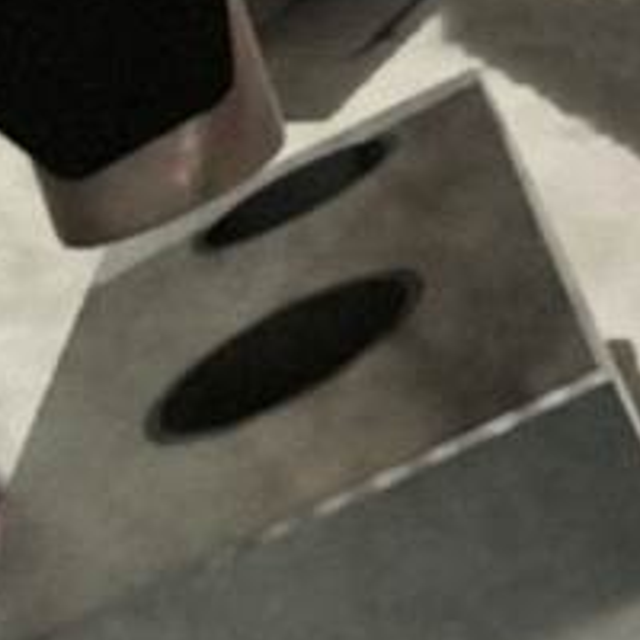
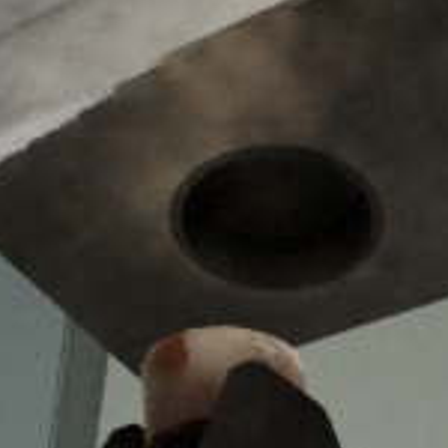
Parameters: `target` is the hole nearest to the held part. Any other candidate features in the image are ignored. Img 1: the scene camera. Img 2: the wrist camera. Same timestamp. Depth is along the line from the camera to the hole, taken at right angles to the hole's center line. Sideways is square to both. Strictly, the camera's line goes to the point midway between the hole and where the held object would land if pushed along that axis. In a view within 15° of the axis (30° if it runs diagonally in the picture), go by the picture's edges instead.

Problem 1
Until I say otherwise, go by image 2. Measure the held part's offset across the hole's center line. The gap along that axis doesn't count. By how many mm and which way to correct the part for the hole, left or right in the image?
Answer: 7.2 mm right
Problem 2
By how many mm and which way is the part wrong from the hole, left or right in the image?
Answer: 7.2 mm left
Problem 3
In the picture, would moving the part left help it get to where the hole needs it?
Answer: No
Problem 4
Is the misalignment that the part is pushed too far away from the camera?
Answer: Yes
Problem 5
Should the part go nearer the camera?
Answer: Yes
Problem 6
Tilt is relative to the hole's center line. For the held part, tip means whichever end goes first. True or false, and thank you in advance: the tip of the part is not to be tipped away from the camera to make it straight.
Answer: False
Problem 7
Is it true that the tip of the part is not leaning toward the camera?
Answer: No
